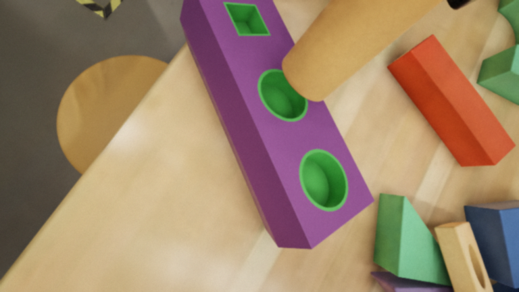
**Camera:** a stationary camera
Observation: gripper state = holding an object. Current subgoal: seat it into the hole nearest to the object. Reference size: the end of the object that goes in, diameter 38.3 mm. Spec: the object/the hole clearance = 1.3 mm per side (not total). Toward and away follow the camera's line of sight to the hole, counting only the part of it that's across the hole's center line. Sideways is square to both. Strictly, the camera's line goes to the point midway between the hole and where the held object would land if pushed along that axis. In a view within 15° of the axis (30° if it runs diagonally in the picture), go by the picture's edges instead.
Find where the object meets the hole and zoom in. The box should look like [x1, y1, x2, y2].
[210, 0, 410, 200]
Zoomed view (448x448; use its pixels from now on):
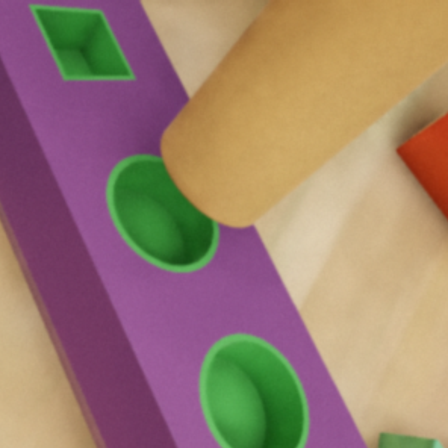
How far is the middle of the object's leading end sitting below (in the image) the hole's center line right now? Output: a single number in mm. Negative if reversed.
1.7
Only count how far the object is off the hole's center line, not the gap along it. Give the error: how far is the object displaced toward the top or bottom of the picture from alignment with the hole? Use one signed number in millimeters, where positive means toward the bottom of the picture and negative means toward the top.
+1.7 mm
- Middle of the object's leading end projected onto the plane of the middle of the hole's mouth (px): (163, 220)
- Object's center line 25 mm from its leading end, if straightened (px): (269, 120)
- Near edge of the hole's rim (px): (133, 242)
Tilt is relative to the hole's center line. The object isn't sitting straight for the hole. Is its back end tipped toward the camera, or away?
Away
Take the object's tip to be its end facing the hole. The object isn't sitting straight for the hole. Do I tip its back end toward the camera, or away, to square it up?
Toward
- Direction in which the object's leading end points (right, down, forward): [-0.51, 0.44, 0.74]
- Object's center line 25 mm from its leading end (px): (272, 114)
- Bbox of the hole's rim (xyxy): [113, 160, 213, 265]
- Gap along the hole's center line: 26.4 mm
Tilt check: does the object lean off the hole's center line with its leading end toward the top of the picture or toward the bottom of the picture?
Down
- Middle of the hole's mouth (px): (165, 211)
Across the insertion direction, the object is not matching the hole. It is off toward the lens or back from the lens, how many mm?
Toward the lens, 3.9 mm.
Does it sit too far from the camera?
No.
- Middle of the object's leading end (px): (210, 176)
